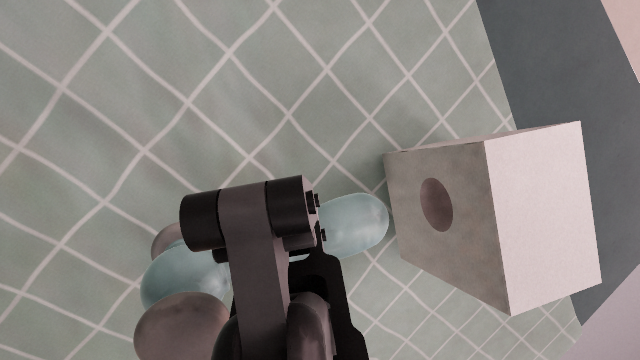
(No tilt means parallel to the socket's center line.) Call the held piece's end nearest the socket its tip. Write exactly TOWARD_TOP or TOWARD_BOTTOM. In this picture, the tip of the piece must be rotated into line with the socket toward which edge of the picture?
TOWARD_BOTTOM
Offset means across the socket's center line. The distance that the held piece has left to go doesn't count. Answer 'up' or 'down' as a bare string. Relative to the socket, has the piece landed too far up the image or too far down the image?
up
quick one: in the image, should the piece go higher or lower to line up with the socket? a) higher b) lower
b
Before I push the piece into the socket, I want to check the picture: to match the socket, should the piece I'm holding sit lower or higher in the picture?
lower
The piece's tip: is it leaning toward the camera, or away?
away
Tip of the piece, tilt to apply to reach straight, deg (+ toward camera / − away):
3°
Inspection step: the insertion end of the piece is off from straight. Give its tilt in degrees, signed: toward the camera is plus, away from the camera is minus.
-3°
